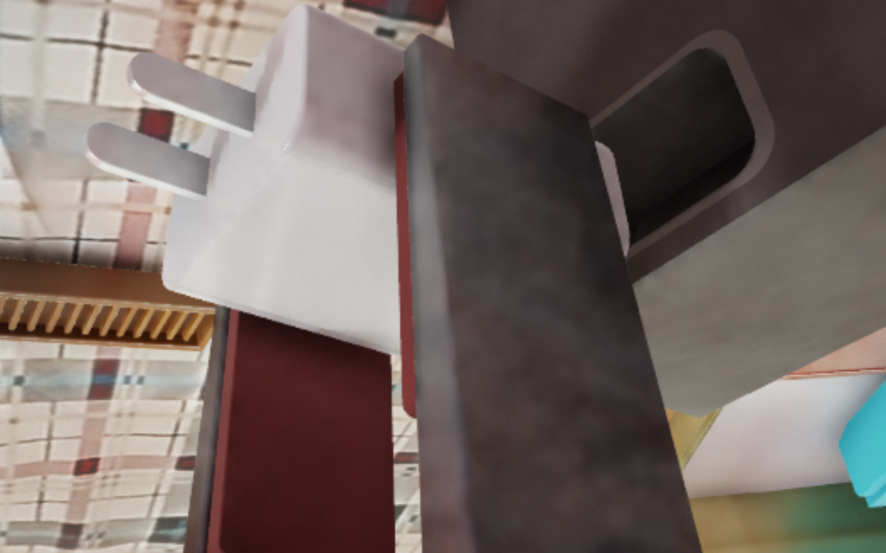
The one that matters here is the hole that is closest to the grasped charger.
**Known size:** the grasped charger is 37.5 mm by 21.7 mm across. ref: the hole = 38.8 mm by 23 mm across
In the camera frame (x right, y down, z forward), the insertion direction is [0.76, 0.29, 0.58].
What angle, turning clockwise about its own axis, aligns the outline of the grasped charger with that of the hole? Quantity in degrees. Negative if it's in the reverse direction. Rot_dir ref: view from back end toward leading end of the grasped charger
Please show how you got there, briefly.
Across its leading end, its midline runs from [524, 204] to [540, 332]
Matched to the hole, that would run from [523, 205] to [541, 331]
So it's rolled about 1° clockwise
Answer: -1
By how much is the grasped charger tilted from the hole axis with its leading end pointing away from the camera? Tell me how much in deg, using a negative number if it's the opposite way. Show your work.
Leading end at [531, 265]
50 mm back along its center line: [194, 138]
If it were straight, that would be at [208, 144]
The difference has a component of 18.4 px farther from the camera
At about 3.31 px/mm, that's 18.4 / 3.31 = 5.6 mm
Its back end leans asin(5.6 / 50) = 6° that way, so its leading end points closer to the camera
Answer: -6
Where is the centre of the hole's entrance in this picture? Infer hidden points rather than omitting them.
[632, 169]
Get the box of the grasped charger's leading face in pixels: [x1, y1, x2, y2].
[452, 145, 631, 376]
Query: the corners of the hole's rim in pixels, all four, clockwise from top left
[528, 178], [715, 32], [765, 157], [554, 296]
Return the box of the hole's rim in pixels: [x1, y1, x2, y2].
[528, 32, 765, 296]
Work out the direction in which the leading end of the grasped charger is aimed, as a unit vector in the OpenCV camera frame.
[0.82, 0.31, 0.49]
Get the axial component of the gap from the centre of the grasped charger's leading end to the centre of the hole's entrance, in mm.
11.8
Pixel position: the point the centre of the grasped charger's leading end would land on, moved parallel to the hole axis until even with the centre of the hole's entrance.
[589, 286]
